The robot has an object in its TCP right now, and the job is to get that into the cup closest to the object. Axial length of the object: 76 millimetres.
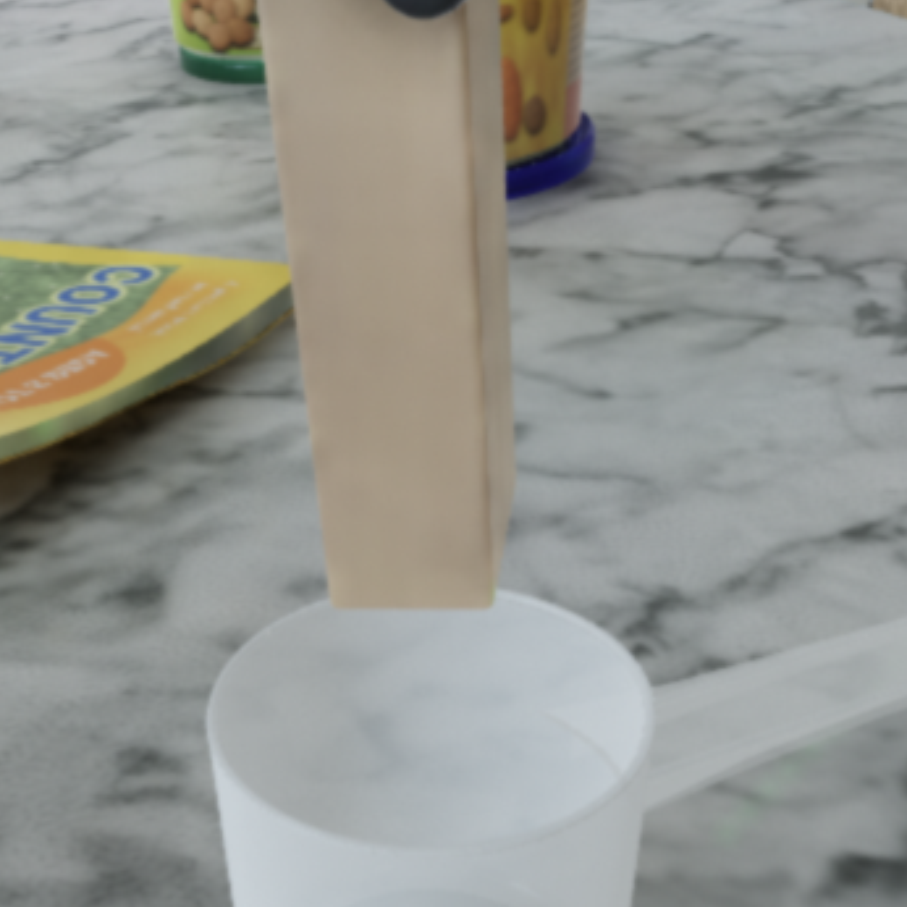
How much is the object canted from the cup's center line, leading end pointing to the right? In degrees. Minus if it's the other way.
3

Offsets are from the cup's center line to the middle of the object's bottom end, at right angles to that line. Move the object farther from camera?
No

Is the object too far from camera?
Yes

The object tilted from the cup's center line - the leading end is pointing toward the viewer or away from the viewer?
toward

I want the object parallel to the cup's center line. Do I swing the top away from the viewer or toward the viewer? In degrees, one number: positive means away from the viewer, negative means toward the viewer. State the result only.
-2
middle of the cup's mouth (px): (426, 701)
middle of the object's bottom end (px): (428, 546)
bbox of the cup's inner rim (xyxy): [216, 587, 644, 843]
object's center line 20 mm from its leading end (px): (413, 356)
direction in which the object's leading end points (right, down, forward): [0.16, 0.80, 0.58]
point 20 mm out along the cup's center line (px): (424, 538)
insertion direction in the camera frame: [0.10, 0.78, 0.61]
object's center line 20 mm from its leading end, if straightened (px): (426, 358)
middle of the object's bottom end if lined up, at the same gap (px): (424, 556)
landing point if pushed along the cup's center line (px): (429, 691)
